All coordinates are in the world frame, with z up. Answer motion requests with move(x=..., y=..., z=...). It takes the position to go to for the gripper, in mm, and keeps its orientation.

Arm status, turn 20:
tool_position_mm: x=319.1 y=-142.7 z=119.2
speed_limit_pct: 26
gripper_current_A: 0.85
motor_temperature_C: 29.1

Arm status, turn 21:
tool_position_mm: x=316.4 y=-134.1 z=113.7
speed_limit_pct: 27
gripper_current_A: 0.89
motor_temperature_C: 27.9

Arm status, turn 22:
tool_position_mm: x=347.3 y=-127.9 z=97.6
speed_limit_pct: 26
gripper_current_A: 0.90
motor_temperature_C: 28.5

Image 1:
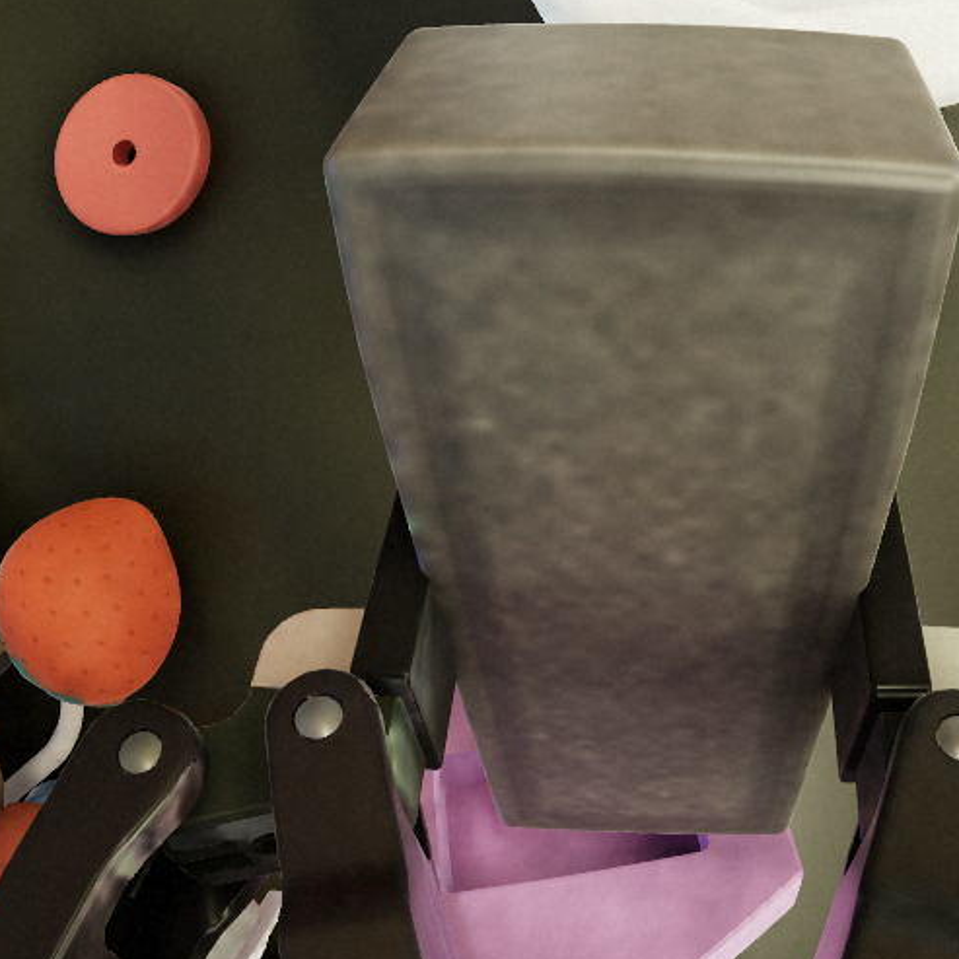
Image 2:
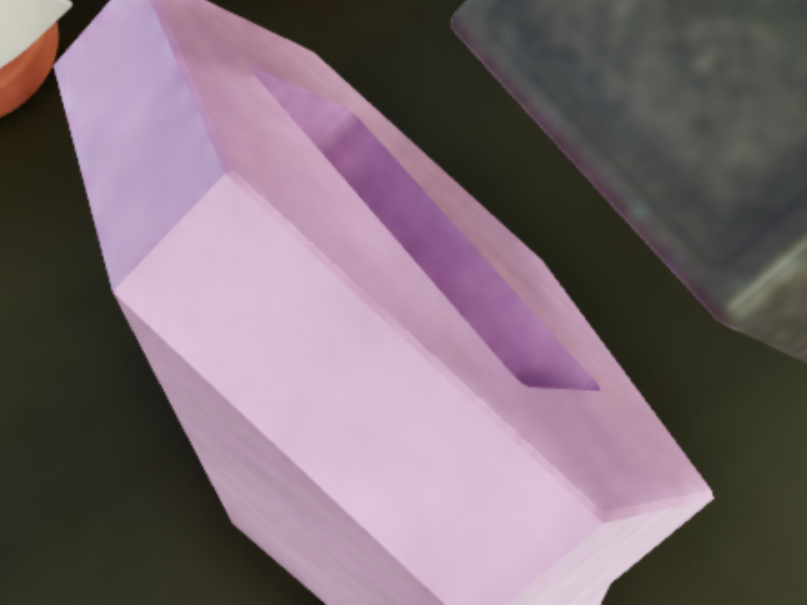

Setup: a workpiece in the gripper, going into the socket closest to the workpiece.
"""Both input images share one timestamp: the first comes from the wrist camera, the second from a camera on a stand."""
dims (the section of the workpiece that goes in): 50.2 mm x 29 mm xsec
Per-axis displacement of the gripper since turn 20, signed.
x=28.2 y=14.8 z=-21.6
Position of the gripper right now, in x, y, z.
x=347.3 y=-127.9 z=97.6
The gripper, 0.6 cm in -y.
move(x=347.3, y=-133.9, z=97.6)
